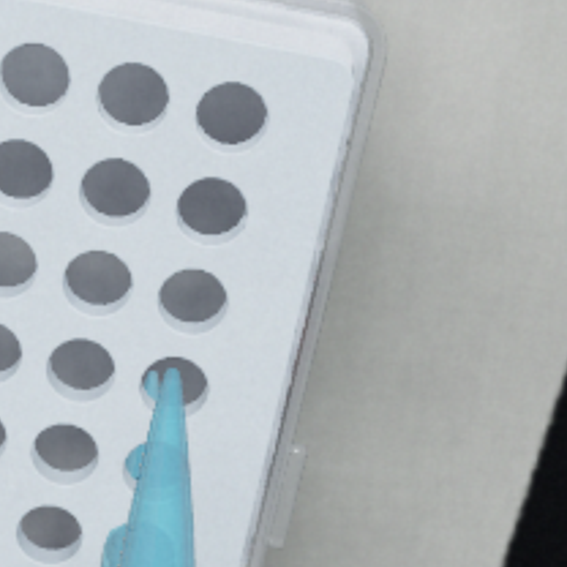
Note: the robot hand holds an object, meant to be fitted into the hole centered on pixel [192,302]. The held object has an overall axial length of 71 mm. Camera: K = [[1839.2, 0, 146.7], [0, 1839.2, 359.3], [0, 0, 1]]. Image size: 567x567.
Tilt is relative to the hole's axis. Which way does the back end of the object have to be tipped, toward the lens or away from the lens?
Toward the lens
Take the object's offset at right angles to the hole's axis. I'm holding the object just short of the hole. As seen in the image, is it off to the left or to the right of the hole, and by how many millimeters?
To the left, 1.6 mm
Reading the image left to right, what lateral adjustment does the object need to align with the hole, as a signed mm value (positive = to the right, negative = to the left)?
+1.6 mm
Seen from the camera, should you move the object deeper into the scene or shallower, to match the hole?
Deeper
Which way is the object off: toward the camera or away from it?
Toward the camera, 3.7 mm.
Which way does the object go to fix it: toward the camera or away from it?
Away from the camera, 3.7 mm.
